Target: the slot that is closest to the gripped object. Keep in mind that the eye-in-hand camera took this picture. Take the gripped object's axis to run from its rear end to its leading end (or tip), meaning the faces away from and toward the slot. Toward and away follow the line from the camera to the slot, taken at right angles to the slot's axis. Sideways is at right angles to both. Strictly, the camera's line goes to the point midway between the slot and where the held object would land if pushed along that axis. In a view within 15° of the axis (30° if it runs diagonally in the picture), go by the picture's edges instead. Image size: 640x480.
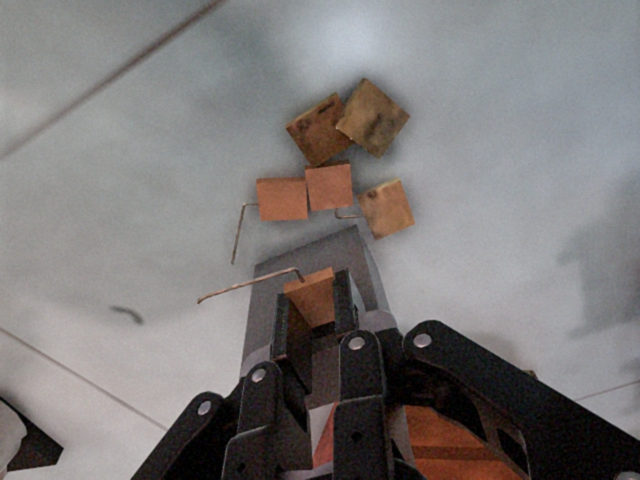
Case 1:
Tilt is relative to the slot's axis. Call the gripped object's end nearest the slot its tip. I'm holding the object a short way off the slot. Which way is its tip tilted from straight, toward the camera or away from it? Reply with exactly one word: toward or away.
away

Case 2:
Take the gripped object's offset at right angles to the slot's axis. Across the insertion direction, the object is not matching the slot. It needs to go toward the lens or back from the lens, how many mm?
Toward the lens, 1.8 mm.
